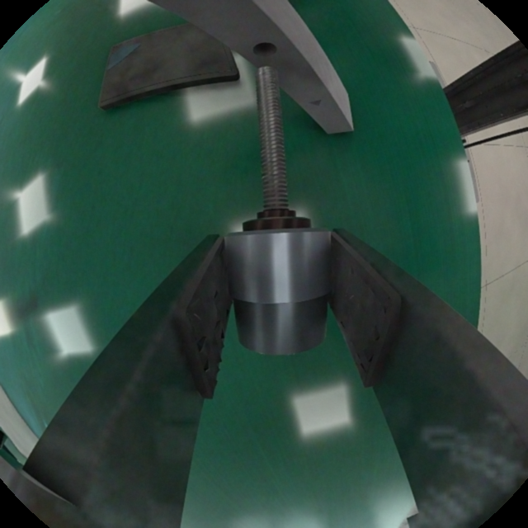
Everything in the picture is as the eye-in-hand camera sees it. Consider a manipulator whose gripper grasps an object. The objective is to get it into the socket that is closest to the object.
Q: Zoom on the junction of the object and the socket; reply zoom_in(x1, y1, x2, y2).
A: zoom_in(190, 0, 330, 140)
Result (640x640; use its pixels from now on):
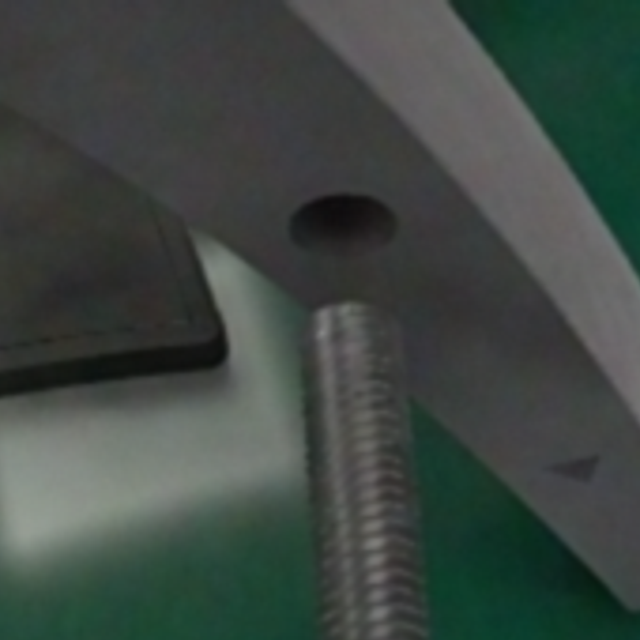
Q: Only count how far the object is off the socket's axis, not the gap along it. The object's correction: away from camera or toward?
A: Toward the camera.
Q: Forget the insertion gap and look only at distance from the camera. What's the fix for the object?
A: Move it toward the camera.
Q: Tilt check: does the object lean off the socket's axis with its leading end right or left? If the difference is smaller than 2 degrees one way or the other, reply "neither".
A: neither
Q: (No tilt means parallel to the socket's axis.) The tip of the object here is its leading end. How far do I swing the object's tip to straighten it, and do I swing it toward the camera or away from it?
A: 3°, toward the camera
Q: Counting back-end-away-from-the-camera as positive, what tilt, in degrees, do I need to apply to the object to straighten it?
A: 3 degrees
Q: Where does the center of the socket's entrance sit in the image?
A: (343, 227)
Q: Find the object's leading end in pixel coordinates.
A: (349, 333)
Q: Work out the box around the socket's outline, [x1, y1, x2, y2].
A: [287, 193, 398, 258]
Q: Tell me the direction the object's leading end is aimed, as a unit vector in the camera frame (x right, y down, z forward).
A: [-0.06, -0.99, -0.12]
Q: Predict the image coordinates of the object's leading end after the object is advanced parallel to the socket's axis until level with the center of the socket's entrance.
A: (343, 250)
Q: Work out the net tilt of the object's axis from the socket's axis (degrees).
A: 4 degrees
